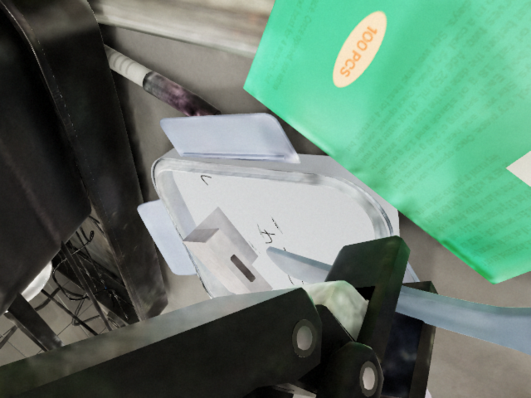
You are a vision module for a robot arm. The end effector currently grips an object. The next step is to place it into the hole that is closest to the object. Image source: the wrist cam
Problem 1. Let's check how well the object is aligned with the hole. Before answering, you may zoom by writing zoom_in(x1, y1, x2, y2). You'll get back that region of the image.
zoom_in(210, 180, 360, 330)
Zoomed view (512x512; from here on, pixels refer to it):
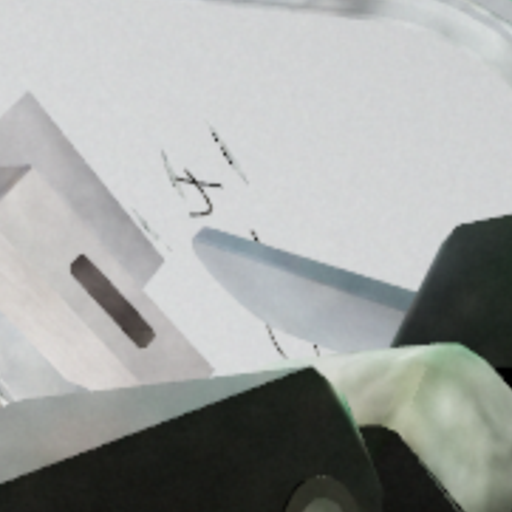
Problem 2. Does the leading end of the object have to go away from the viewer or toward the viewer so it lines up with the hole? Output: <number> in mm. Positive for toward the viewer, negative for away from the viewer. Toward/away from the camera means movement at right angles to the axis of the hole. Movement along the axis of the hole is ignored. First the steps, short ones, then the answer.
Leading end at (217, 270), hole at (112, 302)
Gap along the axis ≈ 31.6 mm
Pushed straight in, it lands at (122, 258)
Its miss has a component of 2.4 px away from the viewer
Scale that way ≈ 5.61 px/mm
Offset = 2.4 / 5.61 = 0.4 mm
=> 0.4
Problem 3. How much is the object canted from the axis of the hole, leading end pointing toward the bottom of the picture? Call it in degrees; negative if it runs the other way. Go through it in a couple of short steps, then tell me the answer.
Leading end at (217, 270)
30 mm back along its center line: (339, 306)
If it were straight, that would be at (342, 286)
The difference has a component of 19.7 px toward the bottom of the picture
At about 8.72 px/mm, that's 19.7 / 8.72 = 2.3 mm
Its rear end leans asin(2.3 / 30) = 4° that way, so its leading end points toward the top of the picture
=> -4
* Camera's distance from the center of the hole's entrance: 19.4 cm
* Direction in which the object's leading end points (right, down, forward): [-0.45, 0.02, 0.89]
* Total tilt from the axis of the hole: 4 degrees
